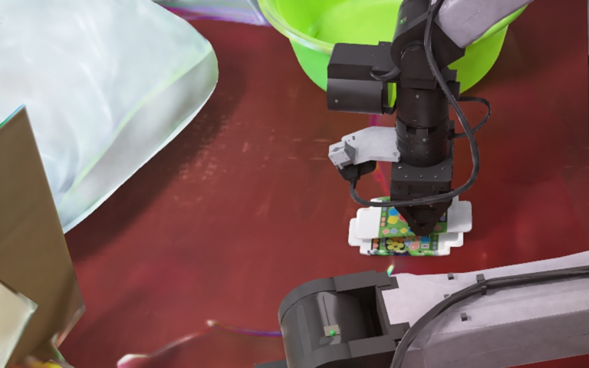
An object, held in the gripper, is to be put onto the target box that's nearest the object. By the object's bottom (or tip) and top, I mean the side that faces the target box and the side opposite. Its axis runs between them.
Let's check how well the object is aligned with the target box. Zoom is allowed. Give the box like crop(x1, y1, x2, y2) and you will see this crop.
crop(300, 80, 570, 350)
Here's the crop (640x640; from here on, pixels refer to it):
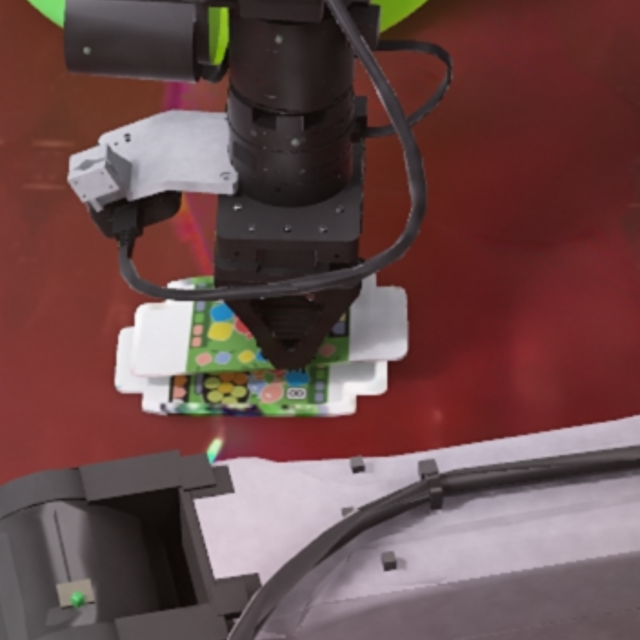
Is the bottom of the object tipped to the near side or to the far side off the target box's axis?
Far side
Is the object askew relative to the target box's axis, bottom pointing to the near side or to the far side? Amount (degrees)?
5 deg to the far side
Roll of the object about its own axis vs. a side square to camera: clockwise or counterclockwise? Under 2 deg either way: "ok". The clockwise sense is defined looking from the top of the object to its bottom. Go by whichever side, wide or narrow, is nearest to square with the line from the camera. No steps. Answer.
Clockwise
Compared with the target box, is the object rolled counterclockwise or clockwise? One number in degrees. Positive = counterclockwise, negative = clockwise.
1
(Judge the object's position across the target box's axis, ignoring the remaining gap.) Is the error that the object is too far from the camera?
Yes
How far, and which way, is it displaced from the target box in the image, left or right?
10.0 mm right
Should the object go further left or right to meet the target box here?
left
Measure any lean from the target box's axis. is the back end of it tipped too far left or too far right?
left
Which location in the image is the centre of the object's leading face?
(268, 321)
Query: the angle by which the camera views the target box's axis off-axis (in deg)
45
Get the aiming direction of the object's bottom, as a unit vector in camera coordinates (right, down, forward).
[0.20, 0.66, 0.72]
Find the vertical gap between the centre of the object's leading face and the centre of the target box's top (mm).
20.8
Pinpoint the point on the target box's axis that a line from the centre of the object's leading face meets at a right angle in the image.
(248, 338)
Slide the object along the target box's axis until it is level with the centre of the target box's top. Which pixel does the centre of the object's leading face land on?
(270, 352)
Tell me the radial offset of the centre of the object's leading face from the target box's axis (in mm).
14.8
